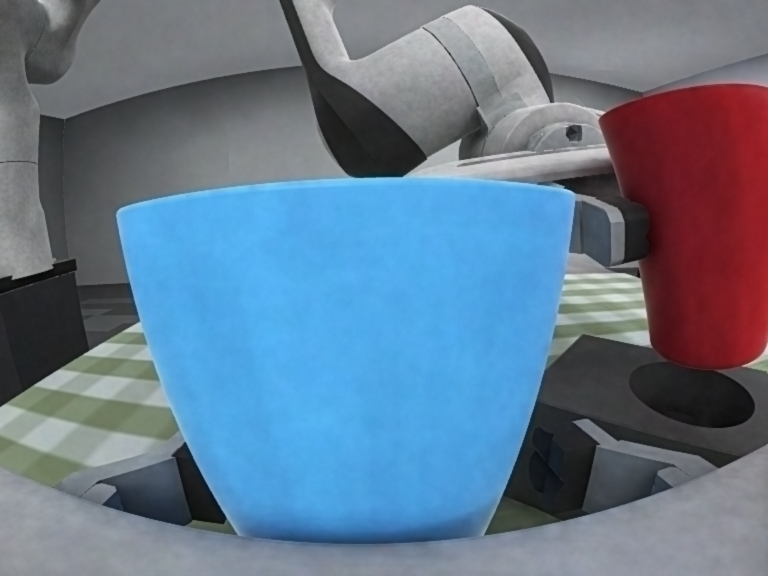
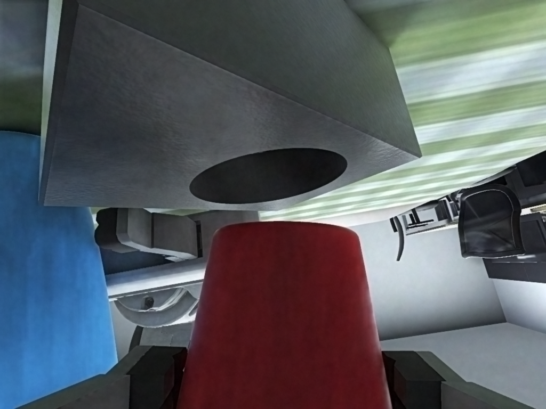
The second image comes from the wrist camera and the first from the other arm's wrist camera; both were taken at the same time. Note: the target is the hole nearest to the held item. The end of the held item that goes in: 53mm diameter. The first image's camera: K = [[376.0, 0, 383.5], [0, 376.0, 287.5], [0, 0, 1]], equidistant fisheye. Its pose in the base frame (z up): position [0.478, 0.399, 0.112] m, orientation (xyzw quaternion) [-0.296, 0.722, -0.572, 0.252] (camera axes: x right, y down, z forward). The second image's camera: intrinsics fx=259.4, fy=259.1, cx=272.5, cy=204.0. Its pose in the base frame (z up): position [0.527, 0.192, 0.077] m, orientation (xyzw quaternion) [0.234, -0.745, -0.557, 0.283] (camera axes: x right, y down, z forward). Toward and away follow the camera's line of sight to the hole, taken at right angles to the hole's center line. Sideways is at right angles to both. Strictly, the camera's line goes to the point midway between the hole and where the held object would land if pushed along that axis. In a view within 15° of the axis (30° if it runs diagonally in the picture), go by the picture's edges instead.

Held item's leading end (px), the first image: (708, 342)
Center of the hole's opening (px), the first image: (692, 390)
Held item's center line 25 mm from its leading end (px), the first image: (710, 274)
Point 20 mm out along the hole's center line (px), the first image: (705, 339)
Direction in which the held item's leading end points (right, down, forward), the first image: [0.21, 0.96, 0.17]
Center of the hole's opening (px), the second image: (269, 183)
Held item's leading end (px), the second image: (285, 233)
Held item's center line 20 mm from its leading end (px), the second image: (284, 295)
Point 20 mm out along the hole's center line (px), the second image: (278, 239)
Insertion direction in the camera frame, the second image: [-0.16, -0.96, 0.22]
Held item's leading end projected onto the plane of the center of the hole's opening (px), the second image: (276, 182)
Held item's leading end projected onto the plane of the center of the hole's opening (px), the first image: (697, 389)
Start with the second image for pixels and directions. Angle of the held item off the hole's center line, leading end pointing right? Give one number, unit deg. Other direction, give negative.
10
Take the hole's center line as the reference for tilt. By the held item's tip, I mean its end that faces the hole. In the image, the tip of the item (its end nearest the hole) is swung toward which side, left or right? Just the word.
right
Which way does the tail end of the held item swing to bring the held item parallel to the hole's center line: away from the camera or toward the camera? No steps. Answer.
Away
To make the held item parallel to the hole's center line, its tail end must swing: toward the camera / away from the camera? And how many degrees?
3° away
